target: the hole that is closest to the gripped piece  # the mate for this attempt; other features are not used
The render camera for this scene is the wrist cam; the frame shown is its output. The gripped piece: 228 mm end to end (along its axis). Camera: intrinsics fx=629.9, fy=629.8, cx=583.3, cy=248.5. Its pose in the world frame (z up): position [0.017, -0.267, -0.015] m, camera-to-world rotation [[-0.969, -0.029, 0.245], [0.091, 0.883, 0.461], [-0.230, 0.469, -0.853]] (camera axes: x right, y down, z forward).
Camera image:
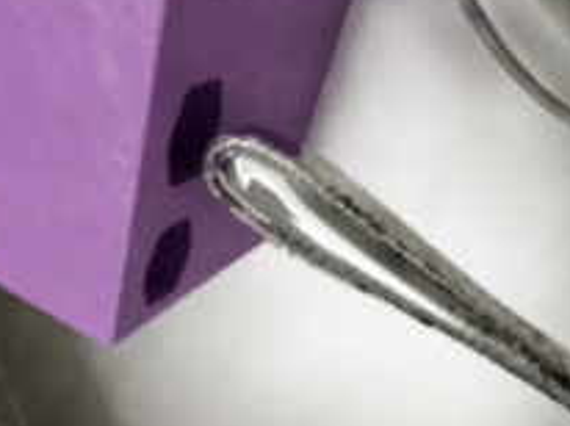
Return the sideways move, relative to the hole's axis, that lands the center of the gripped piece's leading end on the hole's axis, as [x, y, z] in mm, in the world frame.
[-0.4, -0.6, 0.6]

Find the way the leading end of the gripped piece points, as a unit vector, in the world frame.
[0.79, -0.62, 0.02]

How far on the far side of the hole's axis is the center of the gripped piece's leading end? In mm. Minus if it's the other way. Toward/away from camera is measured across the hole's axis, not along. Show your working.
Leading end at x=213, y=146, hole at x=195, y=134
Gap along the axis ≈ 3.4 mm
Pushed straight in, it lands at x=197, y=136
Its miss has a component of 2.9 px farther from the camera
Scale that way ≈ 2.99 px/mm
Offset = 2.9 / 2.99 = 1.0 mm
Answer: 1.0

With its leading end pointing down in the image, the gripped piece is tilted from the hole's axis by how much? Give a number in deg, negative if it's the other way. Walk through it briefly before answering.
Leading end at x=213, y=146
50 mm back along its center line: x=443, y=297
If it were straight, that would be at x=447, y=289
The difference has a component of 9.0 px down in the image
At about 5.33 px/mm, that's 9.0 / 5.33 = 1.7 mm
Its rear end leans asin(1.7 / 50) = 2° that way, so its leading end points up in the image
Answer: -2

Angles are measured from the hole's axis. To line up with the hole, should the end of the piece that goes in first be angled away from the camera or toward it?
away
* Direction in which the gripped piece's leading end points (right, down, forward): [-0.82, -0.56, -0.11]
